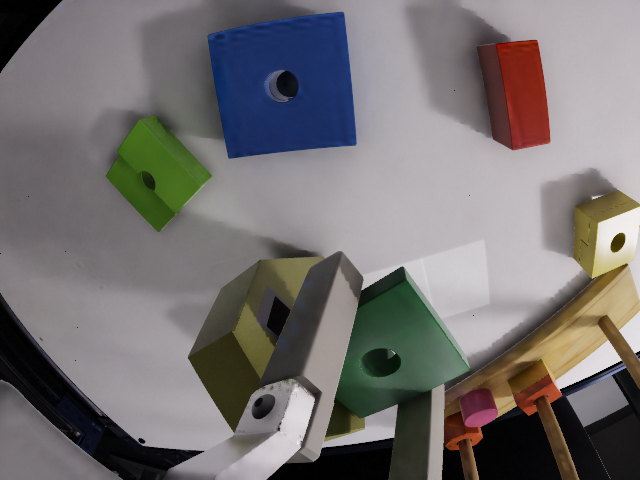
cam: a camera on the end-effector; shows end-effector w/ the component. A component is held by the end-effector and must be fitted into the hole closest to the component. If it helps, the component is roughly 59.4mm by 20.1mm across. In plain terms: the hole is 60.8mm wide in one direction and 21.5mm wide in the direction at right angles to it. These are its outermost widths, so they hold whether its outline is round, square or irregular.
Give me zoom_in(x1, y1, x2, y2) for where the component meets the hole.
zoom_in(190, 160, 510, 480)
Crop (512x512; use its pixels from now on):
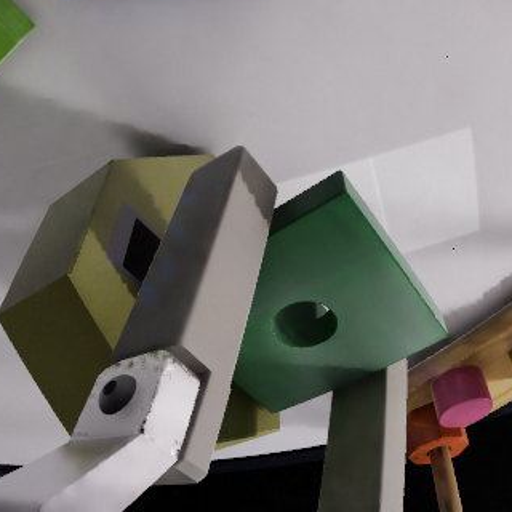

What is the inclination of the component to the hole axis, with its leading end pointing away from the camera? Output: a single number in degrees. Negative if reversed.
-1

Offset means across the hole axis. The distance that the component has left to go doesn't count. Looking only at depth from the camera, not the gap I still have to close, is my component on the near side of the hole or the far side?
It's on the near side.

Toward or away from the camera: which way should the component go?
Away from the camera

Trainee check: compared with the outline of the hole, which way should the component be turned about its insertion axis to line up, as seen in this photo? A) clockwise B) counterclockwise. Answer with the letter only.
B

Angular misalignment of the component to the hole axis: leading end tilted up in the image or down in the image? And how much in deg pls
0°

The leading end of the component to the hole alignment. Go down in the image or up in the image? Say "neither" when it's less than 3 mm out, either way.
Up

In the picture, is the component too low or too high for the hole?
It's too low in the picture.

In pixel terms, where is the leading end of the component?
[217, 340]

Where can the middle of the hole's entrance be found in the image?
[198, 300]

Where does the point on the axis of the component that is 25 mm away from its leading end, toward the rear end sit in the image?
[287, 307]

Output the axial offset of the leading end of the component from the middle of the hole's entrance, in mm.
2

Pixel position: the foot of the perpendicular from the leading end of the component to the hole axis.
[203, 298]

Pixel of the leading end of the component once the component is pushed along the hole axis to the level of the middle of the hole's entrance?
[212, 342]
